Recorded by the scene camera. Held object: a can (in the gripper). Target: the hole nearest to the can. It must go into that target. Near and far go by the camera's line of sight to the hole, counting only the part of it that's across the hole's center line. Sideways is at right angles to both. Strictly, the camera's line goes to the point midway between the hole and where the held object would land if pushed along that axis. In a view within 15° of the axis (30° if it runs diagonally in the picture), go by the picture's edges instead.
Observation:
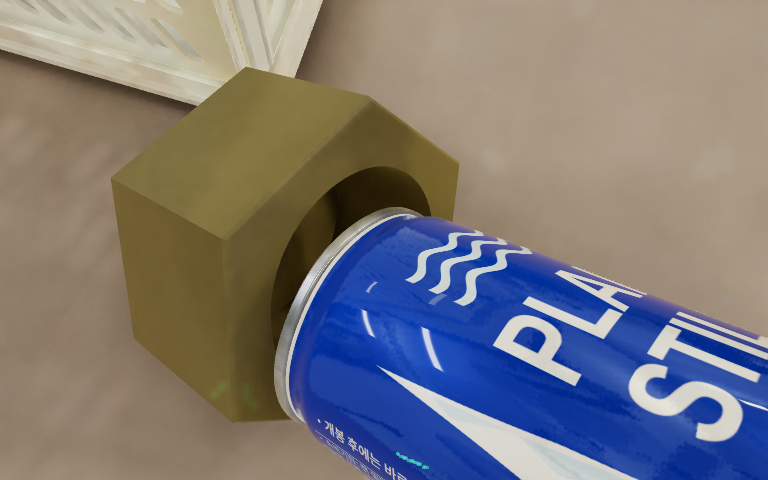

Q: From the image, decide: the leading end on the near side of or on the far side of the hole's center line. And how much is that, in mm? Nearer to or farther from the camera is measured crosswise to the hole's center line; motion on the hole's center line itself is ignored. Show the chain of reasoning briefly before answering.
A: Leading end at (364, 318), hole at (361, 278)
Gap along the axis ≈ 10.2 mm
Pushed straight in, it lands at (332, 300)
Its miss has a component of 15.3 px to the near side
Scale that way ≈ 2.58 px/mm
Offset = 15.3 / 2.58 = 5.9 mm
Final answer: Near side, 5.9 mm
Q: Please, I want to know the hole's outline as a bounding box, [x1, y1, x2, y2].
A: [270, 166, 432, 382]
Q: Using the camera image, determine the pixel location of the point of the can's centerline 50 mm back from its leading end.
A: (581, 436)
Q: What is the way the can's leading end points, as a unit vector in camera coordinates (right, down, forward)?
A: [-0.75, -0.32, 0.58]
